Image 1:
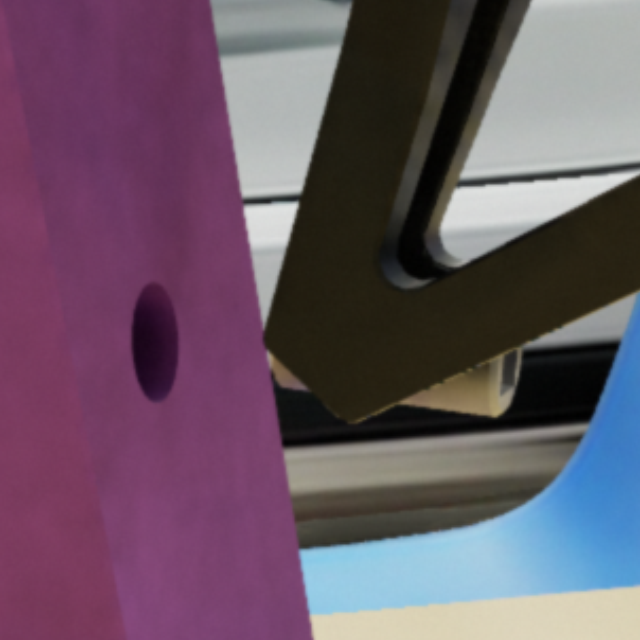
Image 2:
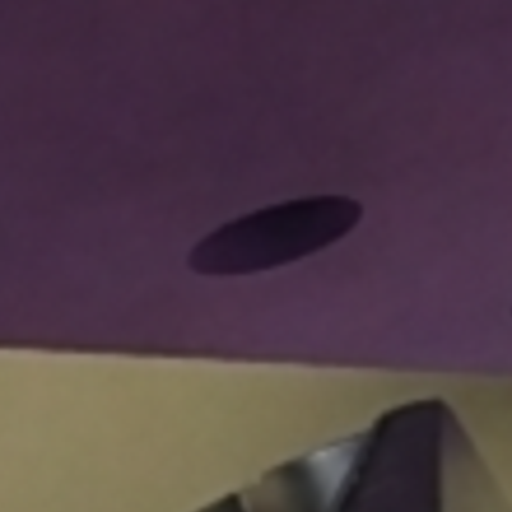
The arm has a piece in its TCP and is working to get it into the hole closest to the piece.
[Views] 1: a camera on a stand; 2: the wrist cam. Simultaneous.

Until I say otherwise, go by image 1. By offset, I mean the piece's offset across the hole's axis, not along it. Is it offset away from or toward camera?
Toward
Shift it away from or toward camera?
Away
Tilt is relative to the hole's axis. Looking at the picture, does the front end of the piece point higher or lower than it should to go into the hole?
higher
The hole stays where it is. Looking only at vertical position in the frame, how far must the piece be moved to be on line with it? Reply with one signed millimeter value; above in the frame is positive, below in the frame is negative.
-0.7 mm
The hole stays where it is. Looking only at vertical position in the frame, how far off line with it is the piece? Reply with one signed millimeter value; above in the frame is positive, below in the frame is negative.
+0.7 mm
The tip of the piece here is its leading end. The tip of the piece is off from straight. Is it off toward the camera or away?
toward
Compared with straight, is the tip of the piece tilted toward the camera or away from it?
The tip is tilted 2° toward the camera.
